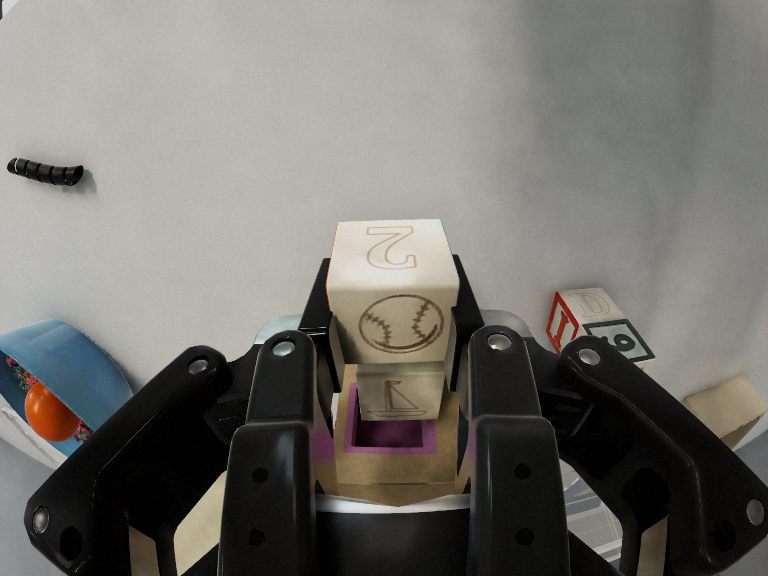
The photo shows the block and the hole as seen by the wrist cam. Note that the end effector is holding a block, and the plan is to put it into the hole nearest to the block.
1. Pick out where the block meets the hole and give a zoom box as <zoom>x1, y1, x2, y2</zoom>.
<zoom>180, 160, 540, 520</zoom>
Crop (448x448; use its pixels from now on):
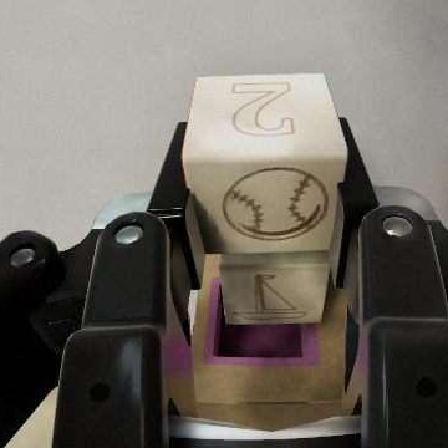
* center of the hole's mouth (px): [261, 319]
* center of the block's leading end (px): [264, 207]
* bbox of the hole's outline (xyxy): [212, 283, 310, 357]
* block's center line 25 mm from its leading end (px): [263, 126]
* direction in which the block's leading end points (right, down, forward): [0.03, 0.76, 0.65]
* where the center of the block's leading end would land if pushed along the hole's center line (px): [259, 324]

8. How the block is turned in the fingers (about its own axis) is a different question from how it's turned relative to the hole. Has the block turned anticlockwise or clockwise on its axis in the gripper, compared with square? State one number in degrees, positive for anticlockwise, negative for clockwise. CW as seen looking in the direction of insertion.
1

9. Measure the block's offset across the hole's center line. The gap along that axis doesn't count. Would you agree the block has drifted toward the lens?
Yes

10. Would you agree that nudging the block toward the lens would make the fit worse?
Yes

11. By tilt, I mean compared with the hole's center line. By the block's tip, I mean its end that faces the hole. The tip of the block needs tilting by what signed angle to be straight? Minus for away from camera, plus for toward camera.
+7°

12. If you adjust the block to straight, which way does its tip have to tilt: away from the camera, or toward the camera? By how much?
Toward the camera, 7 degrees
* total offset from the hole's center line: 2 mm
